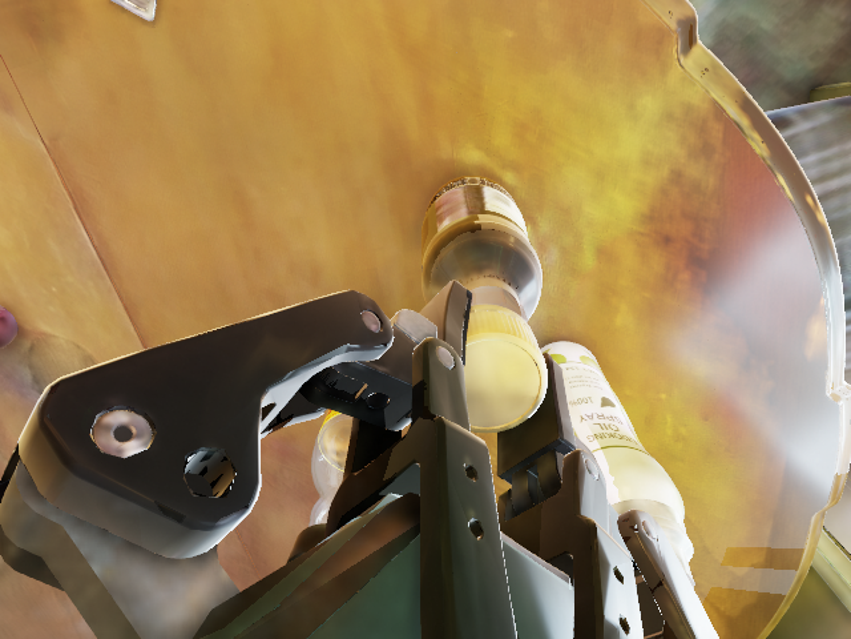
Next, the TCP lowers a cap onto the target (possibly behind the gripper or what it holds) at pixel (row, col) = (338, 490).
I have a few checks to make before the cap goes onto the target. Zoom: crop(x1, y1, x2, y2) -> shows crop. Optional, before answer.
crop(390, 250, 580, 440)
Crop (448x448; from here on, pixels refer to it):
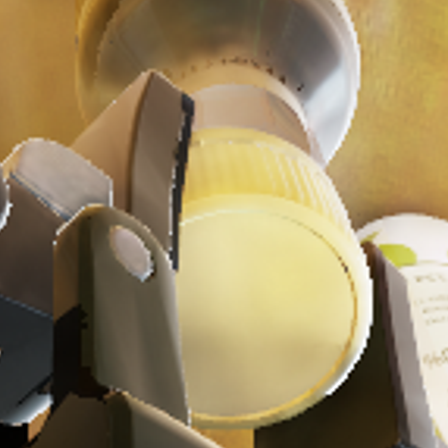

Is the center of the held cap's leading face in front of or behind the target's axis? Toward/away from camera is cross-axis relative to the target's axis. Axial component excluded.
In front

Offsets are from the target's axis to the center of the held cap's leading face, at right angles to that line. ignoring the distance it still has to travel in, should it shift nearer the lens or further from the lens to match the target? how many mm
further from the lens, 2.5 mm

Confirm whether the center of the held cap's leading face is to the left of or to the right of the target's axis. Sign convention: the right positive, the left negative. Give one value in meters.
-0.0035

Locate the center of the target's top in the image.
x=237, y=208

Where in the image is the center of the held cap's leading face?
x=217, y=244

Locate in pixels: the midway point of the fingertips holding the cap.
x=227, y=212

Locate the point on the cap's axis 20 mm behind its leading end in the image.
x=232, y=321

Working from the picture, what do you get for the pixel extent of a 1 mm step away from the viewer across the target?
6.2

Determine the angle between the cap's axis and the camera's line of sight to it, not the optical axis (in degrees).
26.9°

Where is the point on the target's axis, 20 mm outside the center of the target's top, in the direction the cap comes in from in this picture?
x=250, y=274

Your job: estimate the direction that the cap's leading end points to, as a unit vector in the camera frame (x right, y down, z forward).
[0.03, -0.38, 0.93]

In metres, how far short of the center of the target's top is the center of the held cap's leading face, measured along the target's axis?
0.0152 m

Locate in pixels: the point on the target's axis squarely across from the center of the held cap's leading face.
x=246, y=256

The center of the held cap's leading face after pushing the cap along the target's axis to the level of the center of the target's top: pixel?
x=211, y=196
